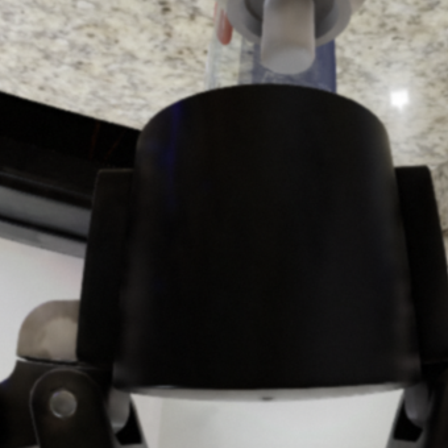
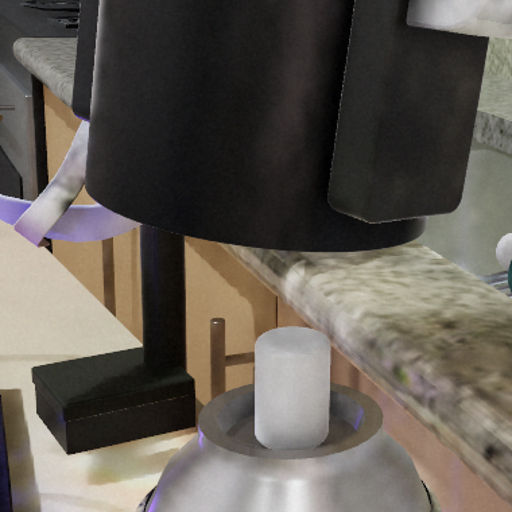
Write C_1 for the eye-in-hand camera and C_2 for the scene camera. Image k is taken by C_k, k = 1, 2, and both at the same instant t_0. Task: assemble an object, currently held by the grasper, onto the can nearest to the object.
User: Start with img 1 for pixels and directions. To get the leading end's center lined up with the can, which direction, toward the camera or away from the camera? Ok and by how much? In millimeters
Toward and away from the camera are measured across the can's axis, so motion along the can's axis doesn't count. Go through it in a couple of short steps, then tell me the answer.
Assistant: Img 1: leading end at [263, 158], can at [287, 62]
Img 2: leading end at [261, 202], can at [293, 337]
Let g be the gap along the axis, d the offset away from img 1's camera, and s the offset to the right in img 1
s ≈ -4.2 mm
In img 1 it looks 19.9 mm out along the axis: 0.82 g + 0.57 d + 0.01 s = 19.9
In img 2 it looks 20.9 mm out along the axis: 0.93 g - 0.26 d - 0.26 s = 20.9
Solving: g = 22.2 mm, d = 3.1 mm
Answer: toward, 3.1 mm
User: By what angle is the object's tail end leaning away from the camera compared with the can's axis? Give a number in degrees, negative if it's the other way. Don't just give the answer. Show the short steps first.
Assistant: If it were straight, the object would be seen about 66° from end-on
It's seen about 61° from end-on
Its tail end leans 66 - 61 = 5° toward the camera, so its leading end points away from the camera
Answer: -5
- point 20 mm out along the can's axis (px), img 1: [284, 143]
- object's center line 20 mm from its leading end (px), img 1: [265, 251]
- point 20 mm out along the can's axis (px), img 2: [294, 218]
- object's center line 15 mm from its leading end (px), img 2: [274, 107]
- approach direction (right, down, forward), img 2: [-0.07, 0.95, 0.29]
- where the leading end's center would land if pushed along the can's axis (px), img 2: [261, 335]
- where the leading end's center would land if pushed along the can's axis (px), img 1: [268, 68]
